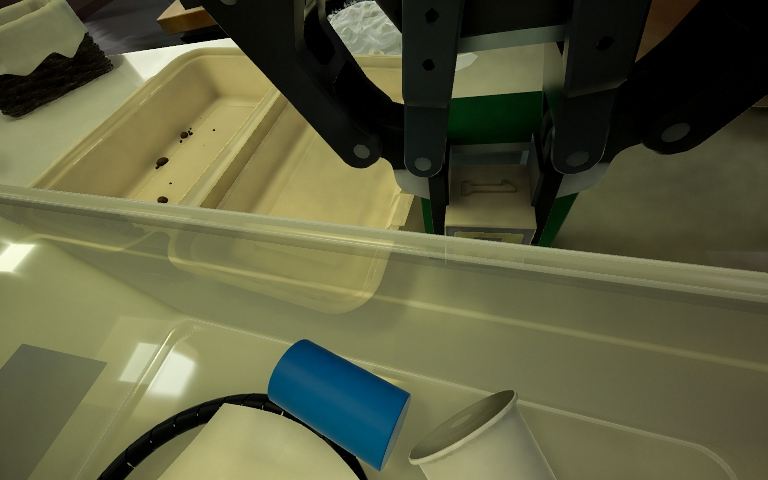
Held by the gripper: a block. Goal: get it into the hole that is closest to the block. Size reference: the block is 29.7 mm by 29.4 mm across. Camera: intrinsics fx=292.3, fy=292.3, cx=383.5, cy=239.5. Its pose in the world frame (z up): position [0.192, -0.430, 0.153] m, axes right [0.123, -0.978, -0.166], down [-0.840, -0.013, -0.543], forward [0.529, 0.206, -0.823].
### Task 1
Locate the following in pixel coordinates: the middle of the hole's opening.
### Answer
(485, 182)
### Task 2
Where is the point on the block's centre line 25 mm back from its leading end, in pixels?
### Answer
(484, 238)
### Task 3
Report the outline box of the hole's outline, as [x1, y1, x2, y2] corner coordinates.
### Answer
[446, 150, 535, 206]
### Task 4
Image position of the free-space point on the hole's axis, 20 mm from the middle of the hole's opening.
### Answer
(486, 219)
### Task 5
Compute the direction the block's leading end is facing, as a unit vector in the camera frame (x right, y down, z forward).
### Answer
[0.18, -0.83, 0.53]
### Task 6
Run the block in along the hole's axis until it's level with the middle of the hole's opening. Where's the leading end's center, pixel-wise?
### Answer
(484, 184)
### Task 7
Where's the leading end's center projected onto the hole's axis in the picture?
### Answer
(485, 187)
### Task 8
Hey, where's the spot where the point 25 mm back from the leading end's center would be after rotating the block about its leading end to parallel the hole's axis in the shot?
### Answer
(485, 239)
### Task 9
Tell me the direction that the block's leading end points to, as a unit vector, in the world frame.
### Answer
[1.00, -0.05, -0.01]
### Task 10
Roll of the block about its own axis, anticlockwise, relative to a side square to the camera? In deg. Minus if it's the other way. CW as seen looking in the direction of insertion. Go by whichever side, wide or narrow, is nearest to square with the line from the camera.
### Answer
-5
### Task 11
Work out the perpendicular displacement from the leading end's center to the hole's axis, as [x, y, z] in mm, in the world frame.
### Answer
[0.0, -0.2, 1.8]
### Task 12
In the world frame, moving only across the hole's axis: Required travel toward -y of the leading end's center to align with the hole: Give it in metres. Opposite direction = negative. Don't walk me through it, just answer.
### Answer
+0.0002
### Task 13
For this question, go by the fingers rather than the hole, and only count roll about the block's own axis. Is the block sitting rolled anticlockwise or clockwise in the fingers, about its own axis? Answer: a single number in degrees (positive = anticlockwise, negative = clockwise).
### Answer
-1
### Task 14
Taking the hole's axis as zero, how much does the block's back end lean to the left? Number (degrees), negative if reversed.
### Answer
0
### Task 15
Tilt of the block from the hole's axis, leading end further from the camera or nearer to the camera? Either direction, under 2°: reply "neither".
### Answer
neither
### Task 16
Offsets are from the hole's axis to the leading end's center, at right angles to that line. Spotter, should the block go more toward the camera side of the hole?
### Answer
Yes
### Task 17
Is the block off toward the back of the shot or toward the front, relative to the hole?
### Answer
Toward the back
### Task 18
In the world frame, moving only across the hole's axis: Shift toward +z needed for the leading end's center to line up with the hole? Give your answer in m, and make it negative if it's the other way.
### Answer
+0.0018
